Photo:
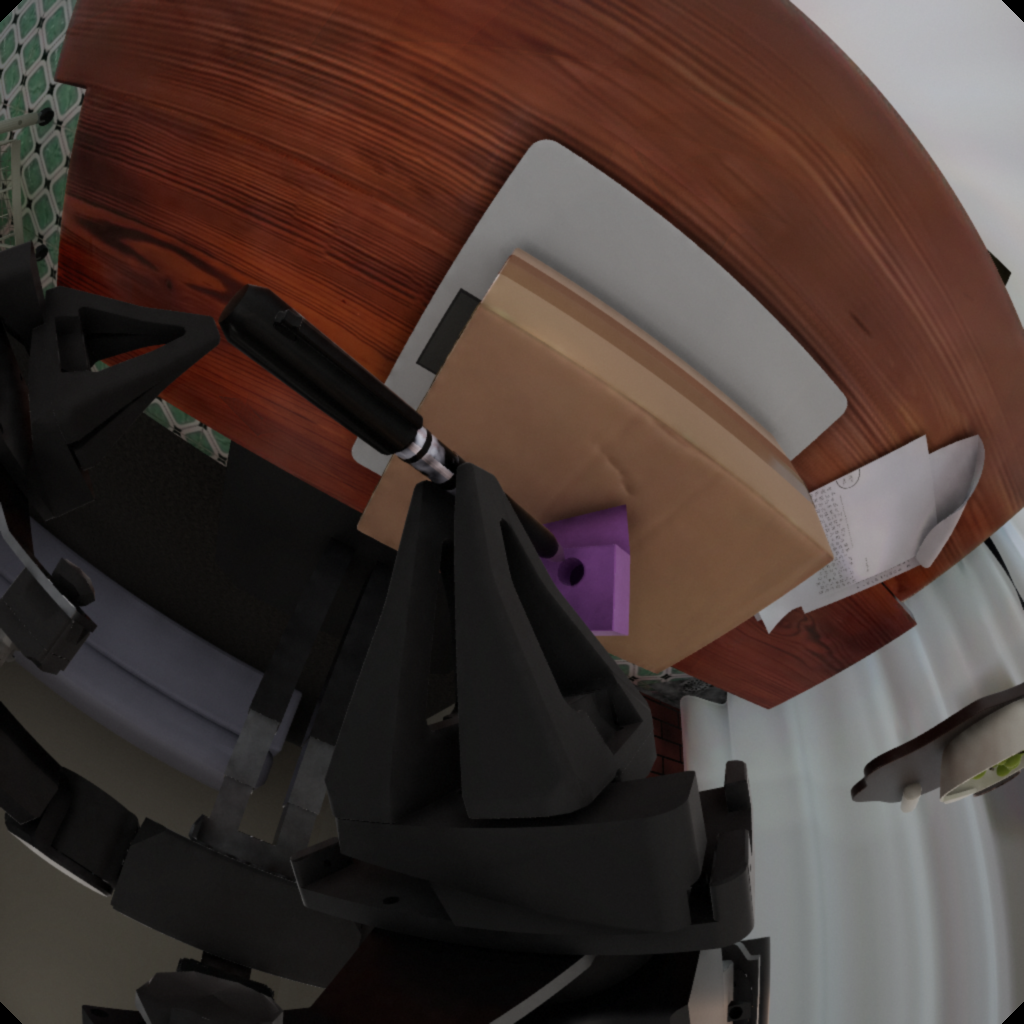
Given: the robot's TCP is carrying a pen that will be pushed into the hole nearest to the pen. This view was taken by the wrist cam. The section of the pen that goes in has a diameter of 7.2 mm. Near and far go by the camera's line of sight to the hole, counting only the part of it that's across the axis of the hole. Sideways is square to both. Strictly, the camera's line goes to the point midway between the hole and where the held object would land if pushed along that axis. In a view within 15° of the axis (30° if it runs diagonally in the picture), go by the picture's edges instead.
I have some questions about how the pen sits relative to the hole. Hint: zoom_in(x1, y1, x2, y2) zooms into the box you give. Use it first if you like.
zoom_in(530, 500, 630, 600)
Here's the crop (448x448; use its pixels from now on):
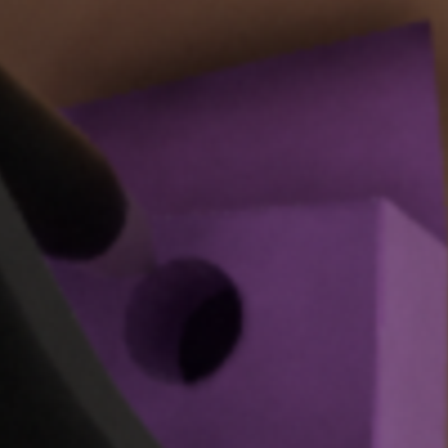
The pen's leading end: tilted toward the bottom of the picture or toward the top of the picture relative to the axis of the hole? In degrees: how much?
4 deg down
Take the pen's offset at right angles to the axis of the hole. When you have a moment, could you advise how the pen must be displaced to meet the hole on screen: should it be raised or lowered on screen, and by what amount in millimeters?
Lowered, 2.6 mm
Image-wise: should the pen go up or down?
Down
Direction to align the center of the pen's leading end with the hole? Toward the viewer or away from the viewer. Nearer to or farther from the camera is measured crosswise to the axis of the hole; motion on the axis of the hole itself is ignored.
toward
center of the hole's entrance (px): (182, 320)
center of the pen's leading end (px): (156, 272)
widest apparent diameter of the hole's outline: 131 px
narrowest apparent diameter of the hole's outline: 115 px
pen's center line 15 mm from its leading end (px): (81, 214)
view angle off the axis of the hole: 27 deg
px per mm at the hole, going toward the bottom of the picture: 12.1
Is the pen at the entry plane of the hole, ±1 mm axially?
yes
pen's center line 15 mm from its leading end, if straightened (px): (76, 228)
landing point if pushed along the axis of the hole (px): (157, 272)
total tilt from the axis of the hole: 4 deg
